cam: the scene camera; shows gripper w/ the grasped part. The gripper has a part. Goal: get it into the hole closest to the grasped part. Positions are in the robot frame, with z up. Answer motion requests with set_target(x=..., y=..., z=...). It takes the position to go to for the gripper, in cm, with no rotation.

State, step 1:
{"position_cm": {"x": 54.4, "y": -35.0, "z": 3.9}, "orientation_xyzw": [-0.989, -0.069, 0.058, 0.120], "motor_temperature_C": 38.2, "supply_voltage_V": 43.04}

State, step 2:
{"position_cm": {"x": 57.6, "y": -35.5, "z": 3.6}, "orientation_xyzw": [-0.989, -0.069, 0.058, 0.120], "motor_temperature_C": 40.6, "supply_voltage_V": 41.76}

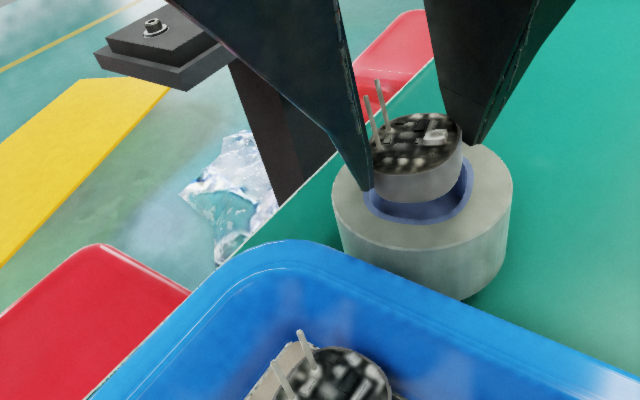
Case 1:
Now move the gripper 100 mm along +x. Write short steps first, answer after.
Now at {"x": 57.6, "y": -35.5, "z": 3.6}
Move by {"x": 10.0, "y": 0.0, "z": 0.0}
x: 57.6 + 10.0 = 67.6
y: -35.5 + 0.0 = -35.5
z: 3.6 + 0.0 = 3.6
So: set_target(x=67.6, y=-35.5, z=3.6)
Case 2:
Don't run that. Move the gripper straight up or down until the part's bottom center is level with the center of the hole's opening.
set_target(x=57.6, y=-35.5, z=3.2)
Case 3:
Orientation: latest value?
[-0.989, -0.069, 0.058, 0.120]
